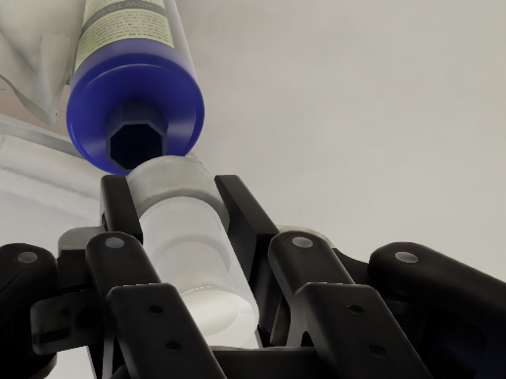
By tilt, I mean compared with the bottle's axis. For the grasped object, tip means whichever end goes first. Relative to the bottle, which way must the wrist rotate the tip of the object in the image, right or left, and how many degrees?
Right, 5 degrees
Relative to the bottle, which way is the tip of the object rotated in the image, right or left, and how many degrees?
Left, 5 degrees
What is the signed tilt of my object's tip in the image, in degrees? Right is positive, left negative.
-5°
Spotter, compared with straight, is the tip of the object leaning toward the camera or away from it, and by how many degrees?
Away from the camera, 3°
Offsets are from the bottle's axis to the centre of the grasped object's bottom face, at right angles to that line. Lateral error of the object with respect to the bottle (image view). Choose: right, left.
Right
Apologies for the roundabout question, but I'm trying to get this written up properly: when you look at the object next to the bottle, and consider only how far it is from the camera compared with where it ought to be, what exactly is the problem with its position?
It's too close to the camera
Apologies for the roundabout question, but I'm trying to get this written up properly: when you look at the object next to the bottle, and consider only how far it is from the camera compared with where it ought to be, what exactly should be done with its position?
Move it farther from the camera
